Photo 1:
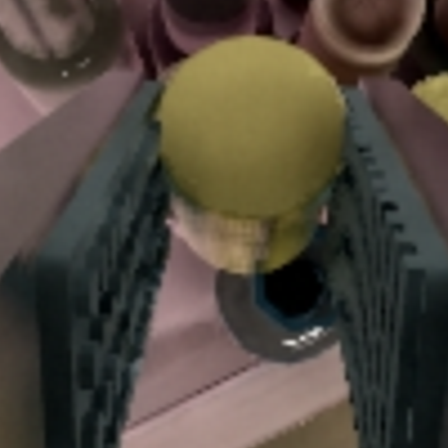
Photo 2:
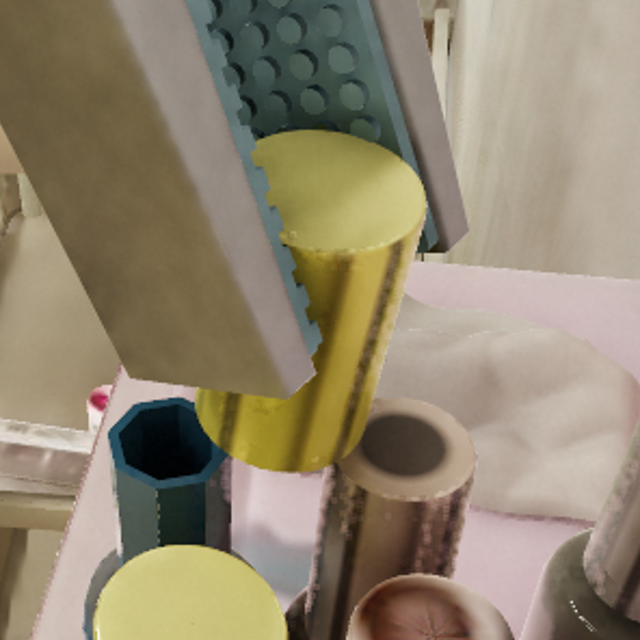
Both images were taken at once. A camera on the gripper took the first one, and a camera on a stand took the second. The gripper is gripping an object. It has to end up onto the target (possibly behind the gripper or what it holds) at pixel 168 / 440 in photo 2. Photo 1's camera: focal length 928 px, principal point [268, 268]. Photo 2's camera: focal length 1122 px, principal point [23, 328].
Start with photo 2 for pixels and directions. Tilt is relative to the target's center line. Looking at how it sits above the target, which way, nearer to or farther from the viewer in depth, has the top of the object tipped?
Toward the viewer
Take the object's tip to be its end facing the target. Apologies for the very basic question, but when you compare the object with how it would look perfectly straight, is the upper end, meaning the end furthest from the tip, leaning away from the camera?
No
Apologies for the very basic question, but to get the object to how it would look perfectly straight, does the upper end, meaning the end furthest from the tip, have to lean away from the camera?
Yes
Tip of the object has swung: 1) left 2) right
1
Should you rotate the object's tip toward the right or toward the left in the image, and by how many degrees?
Toward the right, 5°
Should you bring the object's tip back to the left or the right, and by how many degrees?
The right, 5°
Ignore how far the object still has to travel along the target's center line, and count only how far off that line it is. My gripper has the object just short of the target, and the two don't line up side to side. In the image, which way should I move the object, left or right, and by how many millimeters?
Left, 14 mm
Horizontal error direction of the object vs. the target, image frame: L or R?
R
